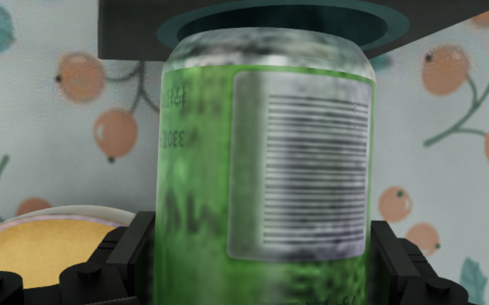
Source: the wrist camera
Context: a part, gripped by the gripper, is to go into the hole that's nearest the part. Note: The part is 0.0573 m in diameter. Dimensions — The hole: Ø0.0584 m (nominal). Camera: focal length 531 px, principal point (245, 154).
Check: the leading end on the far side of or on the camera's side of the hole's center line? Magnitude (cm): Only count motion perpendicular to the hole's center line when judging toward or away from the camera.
0.54 cm to the camera's side
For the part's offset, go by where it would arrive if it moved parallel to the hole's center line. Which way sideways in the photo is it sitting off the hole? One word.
left
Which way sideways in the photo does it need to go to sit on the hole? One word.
right
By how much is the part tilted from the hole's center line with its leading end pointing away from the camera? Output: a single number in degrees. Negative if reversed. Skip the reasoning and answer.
-1
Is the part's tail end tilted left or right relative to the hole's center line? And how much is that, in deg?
4 deg left
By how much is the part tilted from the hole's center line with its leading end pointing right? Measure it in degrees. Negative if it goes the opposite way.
+4
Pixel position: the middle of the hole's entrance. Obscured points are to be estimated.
(281, 36)
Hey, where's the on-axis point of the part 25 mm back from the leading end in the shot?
(265, 140)
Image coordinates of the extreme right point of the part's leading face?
(362, 51)
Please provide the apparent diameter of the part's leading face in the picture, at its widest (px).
187
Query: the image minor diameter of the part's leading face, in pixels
39
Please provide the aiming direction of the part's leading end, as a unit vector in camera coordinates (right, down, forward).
[0.04, -1.00, 0.01]
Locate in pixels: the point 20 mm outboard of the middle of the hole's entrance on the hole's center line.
(282, 107)
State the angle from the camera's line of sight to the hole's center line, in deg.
76
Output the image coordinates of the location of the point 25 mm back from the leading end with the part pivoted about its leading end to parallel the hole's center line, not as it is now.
(271, 140)
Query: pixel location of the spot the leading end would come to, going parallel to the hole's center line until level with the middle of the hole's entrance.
(269, 32)
